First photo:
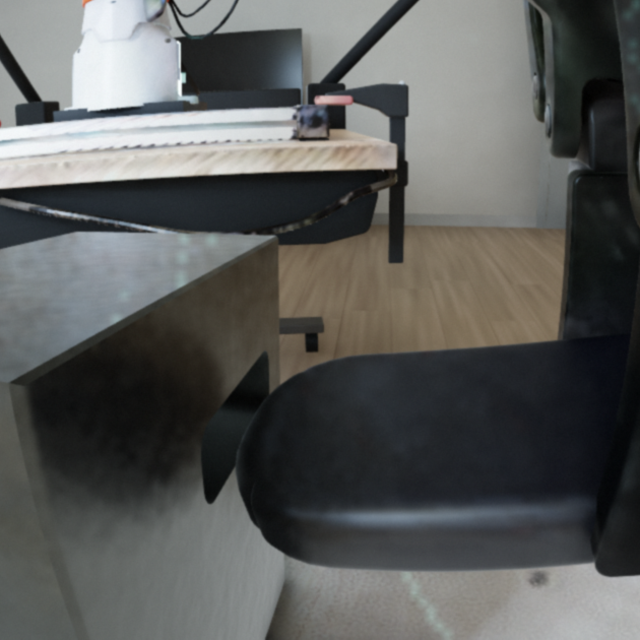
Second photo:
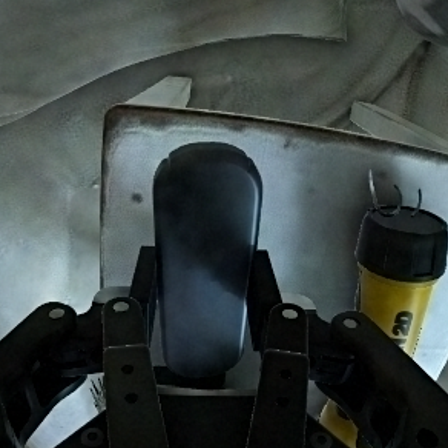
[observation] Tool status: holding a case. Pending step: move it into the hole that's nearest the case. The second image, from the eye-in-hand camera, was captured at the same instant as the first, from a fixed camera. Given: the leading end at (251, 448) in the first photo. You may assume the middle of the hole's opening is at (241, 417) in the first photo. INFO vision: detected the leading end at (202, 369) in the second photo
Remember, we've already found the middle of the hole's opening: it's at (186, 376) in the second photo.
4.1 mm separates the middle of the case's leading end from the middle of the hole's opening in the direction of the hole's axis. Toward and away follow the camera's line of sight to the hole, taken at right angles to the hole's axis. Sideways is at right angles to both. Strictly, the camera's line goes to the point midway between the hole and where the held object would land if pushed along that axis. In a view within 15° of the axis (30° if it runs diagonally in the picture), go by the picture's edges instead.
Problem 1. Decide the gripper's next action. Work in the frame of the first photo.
Swing the case's back end 4 degrees down in the image and 9 degrees farther from the camera, pivoting on its leading end. Twist it 14 degrees clockwise, as seen from its back end. Move the case 4.9 mm up in the image and 6.6 mm farther from the camera. Then guide it straight in.

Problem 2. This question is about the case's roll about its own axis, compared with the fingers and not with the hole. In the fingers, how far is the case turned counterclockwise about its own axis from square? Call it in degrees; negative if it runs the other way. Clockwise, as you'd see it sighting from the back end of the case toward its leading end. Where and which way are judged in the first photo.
7

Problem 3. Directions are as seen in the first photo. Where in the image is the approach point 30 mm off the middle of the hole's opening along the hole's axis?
(418, 430)

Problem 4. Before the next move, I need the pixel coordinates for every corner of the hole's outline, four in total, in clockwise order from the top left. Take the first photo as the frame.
(268, 345), (269, 406), (206, 514), (198, 434)

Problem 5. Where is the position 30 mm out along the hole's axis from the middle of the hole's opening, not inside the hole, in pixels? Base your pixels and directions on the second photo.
(180, 328)

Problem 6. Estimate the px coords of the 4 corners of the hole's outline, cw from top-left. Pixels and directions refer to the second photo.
(151, 365), (226, 368), (224, 388), (145, 383)

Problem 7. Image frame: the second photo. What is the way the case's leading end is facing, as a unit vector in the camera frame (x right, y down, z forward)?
[-0.02, 0.83, 0.56]

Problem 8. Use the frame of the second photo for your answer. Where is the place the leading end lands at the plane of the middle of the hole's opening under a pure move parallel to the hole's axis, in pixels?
(202, 375)

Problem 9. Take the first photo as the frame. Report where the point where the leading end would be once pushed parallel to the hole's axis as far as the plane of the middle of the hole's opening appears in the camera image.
(227, 445)

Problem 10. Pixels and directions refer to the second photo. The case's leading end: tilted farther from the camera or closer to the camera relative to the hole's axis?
Farther

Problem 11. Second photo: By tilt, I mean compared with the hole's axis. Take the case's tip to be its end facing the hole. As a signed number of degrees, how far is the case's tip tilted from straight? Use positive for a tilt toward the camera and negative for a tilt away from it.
-9°

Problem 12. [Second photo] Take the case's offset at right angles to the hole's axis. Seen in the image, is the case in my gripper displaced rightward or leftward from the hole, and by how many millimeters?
Rightward, 8.2 mm

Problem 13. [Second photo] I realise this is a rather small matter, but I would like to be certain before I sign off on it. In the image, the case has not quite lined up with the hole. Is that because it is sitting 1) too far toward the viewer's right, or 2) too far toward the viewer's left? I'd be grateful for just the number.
1

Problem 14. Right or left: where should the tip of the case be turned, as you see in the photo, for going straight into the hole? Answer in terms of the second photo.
right

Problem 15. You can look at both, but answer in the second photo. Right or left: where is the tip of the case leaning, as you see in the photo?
left
